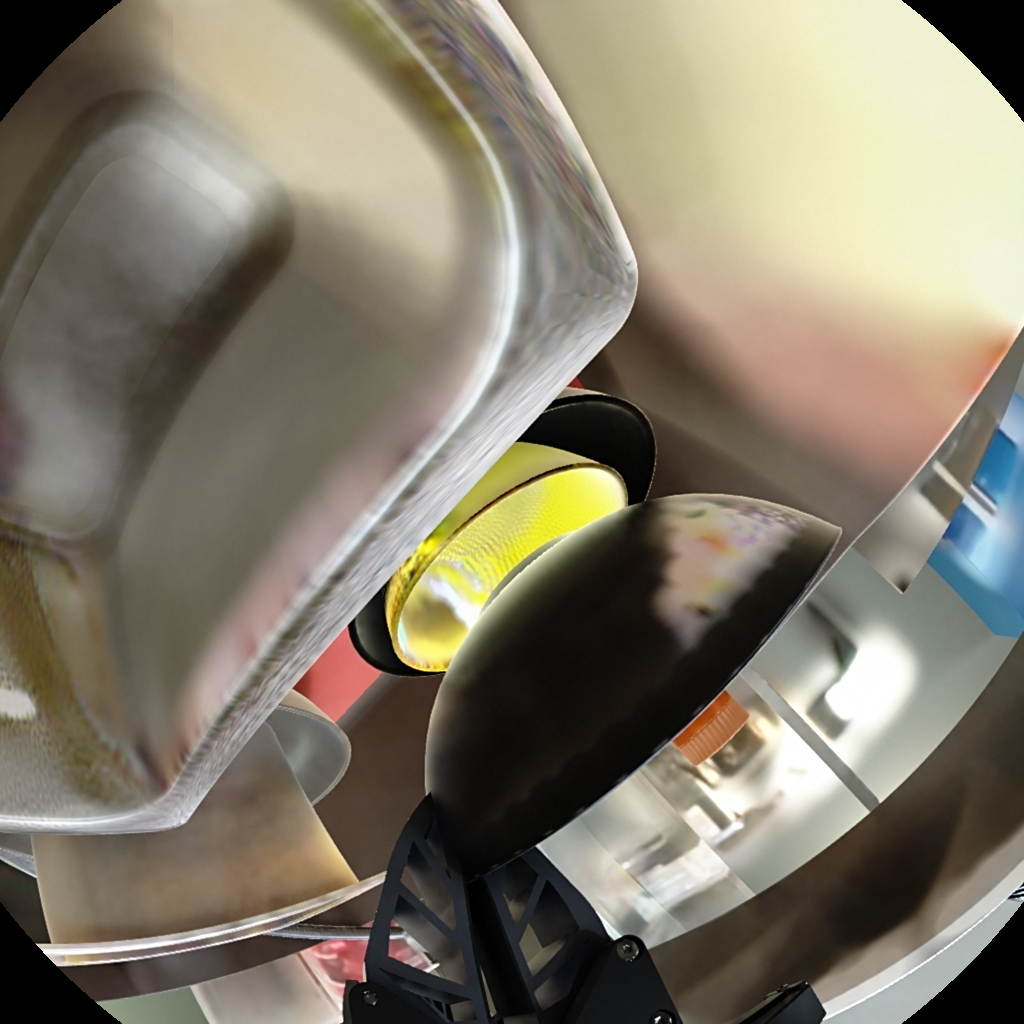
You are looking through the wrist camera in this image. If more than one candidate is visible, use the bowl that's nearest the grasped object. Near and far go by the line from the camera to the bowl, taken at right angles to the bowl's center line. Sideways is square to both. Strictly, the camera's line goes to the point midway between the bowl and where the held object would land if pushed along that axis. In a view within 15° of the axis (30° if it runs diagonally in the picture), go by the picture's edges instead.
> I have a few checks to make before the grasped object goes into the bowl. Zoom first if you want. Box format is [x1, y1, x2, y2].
[280, 340, 750, 810]
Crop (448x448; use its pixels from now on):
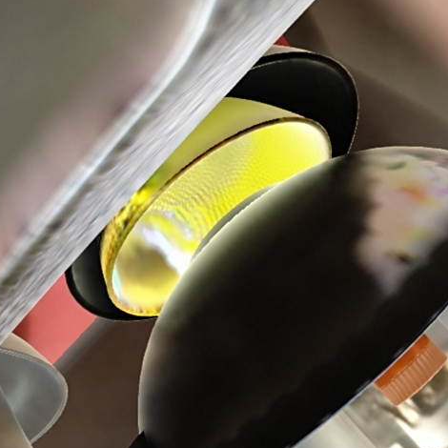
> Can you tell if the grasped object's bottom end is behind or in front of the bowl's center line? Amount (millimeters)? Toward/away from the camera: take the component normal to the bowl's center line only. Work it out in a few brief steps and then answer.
Leading end at (248, 240), bowl at (229, 230)
Gap along the axis ≈ 7.5 mm
Pushed straight in, it lands at (237, 227)
Its miss has a component of 3.8 px away from the viewer
Scale that way ≈ 1.01 px/mm
Offset = 3.8 / 1.01 = 3.8 mm
Answer: Behind, 3.8 mm
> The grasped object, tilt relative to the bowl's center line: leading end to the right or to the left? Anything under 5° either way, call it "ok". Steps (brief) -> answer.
Leading end at (248, 240)
50 mm back along its center line: (331, 328)
If it were straight, that would be at (329, 330)
The difference has a component of 3.0 px to the right
At about 2.68 px/mm, that's 3.0 / 2.68 = 1.1 mm
Its back end leans asin(1.1 / 50) = 1° that way, so its leading end points to the left
Answer: ok
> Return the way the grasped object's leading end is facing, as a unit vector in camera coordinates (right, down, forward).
[-0.60, -0.60, 0.54]
